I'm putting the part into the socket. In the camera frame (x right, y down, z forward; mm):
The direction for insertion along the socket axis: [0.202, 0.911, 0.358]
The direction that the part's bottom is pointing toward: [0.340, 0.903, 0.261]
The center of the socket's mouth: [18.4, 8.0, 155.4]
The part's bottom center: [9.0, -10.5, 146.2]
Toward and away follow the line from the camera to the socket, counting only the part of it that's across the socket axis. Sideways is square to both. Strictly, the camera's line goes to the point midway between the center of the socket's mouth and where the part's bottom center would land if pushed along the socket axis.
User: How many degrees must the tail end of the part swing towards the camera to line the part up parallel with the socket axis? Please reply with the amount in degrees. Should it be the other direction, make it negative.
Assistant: 5

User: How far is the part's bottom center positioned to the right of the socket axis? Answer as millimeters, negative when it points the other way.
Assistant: -5

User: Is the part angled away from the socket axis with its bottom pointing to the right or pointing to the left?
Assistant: Right

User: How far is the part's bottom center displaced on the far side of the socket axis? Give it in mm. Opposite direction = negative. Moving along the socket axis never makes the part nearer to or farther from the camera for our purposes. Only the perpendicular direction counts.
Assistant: -2
